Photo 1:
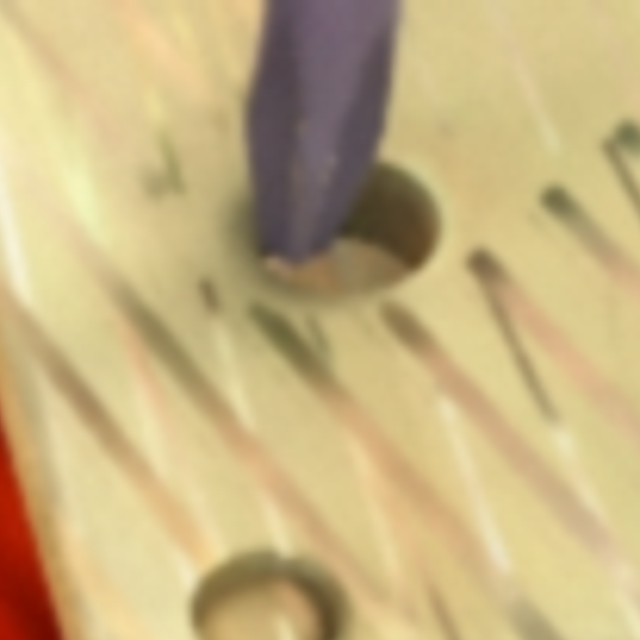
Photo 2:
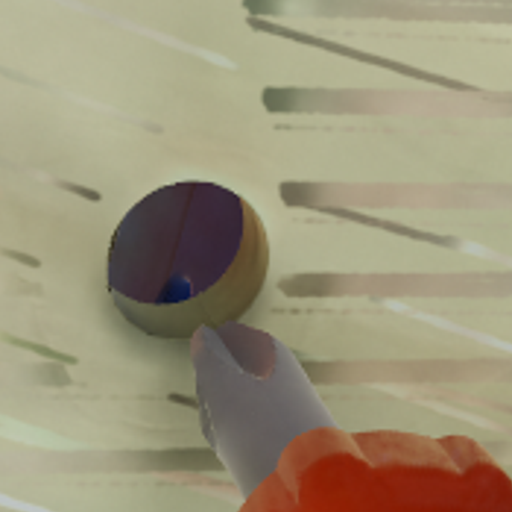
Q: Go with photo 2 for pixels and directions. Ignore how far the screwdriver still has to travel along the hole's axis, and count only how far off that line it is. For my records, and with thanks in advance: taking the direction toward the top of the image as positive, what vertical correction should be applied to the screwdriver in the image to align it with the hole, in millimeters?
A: +7.0 mm
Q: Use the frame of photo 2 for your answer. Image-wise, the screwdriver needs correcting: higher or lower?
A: Higher
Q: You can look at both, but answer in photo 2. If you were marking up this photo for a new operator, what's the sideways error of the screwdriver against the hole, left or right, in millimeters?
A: Right, 1.9 mm
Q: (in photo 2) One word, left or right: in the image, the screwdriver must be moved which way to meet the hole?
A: left
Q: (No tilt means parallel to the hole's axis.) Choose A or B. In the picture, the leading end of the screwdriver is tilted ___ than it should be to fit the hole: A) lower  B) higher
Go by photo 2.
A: A
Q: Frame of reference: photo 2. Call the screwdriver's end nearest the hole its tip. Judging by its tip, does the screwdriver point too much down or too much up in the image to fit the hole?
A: down
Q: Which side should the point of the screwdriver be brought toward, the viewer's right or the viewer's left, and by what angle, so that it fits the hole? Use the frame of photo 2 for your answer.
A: The viewer's left, 2.2°
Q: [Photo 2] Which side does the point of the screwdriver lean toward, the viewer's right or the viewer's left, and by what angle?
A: The viewer's right, 2.2°
